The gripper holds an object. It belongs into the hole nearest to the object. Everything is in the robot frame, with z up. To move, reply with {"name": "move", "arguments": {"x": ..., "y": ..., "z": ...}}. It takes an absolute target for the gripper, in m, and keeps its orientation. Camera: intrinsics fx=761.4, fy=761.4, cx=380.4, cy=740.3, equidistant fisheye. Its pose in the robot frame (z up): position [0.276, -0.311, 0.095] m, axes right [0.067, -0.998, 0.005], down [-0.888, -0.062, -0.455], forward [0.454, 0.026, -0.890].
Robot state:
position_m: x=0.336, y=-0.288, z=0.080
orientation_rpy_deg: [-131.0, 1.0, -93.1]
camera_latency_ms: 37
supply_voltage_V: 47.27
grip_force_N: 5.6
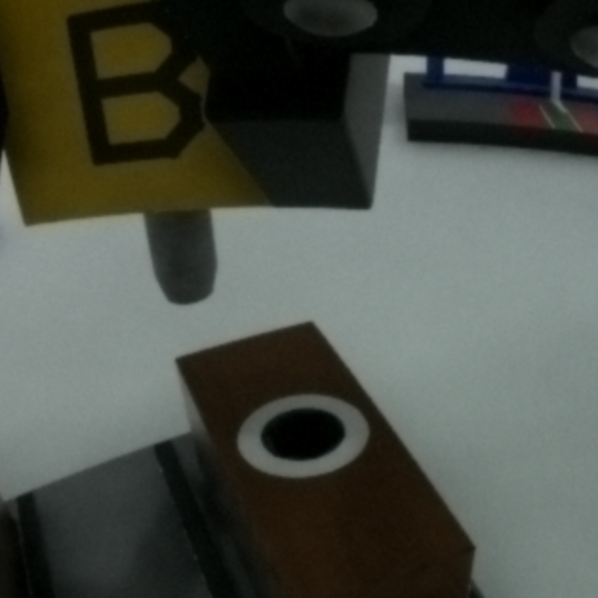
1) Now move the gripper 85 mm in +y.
{"name": "move", "arguments": {"x": 0.336, "y": -0.203, "z": 0.080}}
